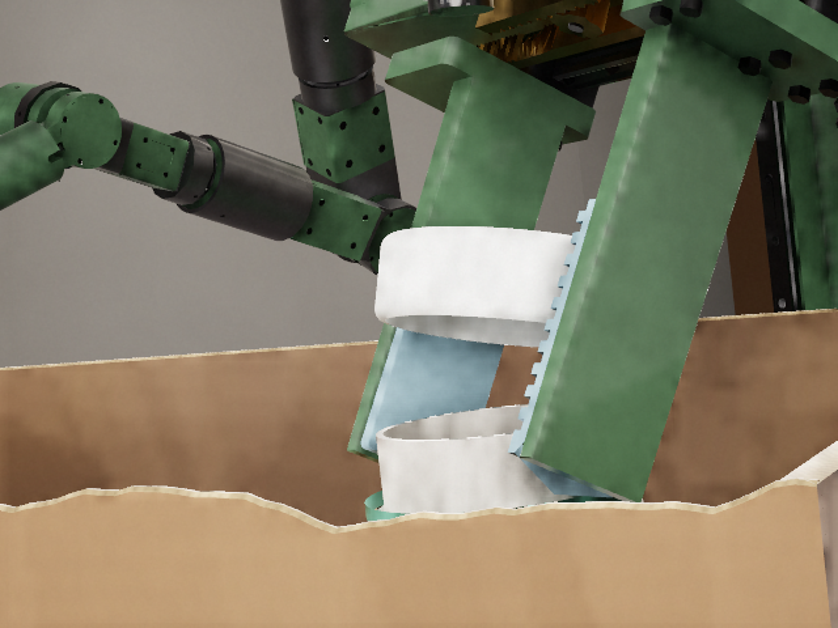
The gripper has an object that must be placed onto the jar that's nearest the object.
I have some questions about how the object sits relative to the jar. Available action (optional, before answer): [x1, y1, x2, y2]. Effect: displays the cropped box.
[350, 100, 830, 580]
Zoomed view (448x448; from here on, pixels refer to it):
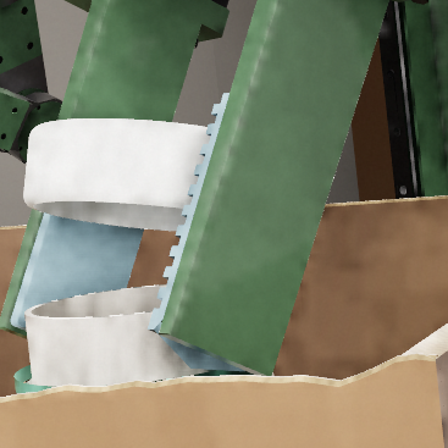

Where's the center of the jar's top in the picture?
[133, 299]

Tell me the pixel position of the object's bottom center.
[150, 217]

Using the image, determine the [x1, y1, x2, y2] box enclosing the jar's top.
[24, 282, 243, 318]

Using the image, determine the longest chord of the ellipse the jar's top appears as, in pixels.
221

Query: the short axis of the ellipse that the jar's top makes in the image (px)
27

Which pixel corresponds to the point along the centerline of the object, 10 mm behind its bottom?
[155, 167]

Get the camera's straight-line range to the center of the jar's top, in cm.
35.9 cm

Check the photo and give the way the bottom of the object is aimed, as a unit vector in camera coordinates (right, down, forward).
[-0.10, 0.99, -0.11]

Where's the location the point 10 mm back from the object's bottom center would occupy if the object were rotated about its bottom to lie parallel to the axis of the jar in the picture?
[144, 167]

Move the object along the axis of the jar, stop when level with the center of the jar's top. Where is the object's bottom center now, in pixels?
[159, 294]

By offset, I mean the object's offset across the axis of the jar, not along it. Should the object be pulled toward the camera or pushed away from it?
pulled

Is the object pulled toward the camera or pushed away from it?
pushed

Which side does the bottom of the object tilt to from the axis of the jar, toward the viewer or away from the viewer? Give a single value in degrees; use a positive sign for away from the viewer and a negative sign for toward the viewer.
-10.3
